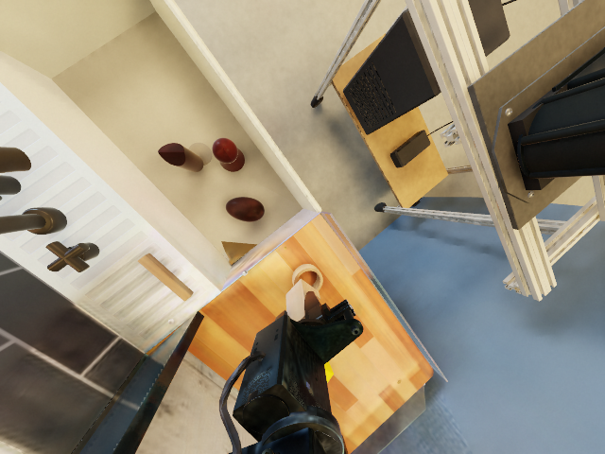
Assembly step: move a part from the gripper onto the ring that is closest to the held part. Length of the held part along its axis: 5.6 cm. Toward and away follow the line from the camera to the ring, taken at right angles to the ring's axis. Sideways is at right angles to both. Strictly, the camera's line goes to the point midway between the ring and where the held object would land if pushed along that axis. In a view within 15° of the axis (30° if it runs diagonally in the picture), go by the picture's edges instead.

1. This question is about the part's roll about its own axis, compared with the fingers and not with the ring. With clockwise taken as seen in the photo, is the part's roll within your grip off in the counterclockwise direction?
Yes
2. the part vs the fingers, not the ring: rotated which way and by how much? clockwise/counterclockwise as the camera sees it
counterclockwise, 13°
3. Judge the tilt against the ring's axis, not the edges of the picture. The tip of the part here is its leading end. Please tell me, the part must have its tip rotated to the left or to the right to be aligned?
To the left.
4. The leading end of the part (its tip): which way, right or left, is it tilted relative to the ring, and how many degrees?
Right, 9°
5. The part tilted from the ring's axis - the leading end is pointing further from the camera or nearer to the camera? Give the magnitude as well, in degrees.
Nearer, 4°
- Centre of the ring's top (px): (308, 282)
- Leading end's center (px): (302, 292)
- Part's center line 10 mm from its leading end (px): (303, 298)
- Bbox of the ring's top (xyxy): [293, 267, 323, 296]
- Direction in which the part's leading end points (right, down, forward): [-0.11, -0.29, 0.95]
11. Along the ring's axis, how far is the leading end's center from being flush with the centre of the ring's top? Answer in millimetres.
Can't tell exactly from this far: about 0 to 25 mm. A closer look would settle it.
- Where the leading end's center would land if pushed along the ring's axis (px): (299, 287)
